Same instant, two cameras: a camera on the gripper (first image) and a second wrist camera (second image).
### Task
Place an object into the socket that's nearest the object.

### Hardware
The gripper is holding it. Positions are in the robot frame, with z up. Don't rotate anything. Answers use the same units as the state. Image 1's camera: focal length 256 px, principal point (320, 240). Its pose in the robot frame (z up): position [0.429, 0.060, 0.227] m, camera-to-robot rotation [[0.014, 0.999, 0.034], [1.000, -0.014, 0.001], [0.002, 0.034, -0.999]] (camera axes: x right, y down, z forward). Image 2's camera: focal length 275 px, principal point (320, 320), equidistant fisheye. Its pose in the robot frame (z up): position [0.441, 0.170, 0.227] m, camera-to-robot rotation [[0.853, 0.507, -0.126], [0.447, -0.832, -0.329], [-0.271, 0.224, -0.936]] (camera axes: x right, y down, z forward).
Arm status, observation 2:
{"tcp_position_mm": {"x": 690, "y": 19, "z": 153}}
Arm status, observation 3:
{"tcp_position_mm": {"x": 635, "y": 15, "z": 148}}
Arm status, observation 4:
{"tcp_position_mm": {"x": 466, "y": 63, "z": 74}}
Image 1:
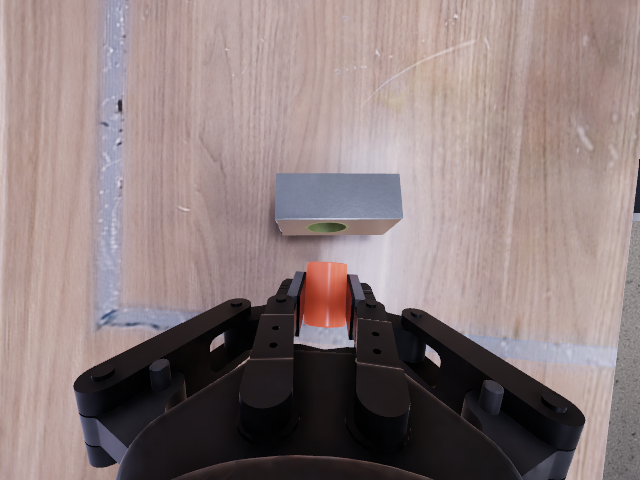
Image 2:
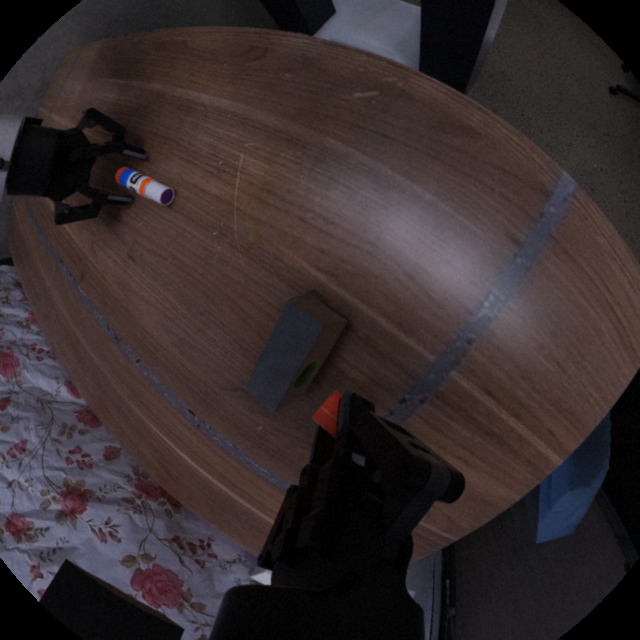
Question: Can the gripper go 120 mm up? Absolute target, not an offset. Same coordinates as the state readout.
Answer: {"x": 466, "y": 63, "z": 194}

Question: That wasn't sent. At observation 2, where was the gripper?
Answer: {"x": 690, "y": 19, "z": 153}
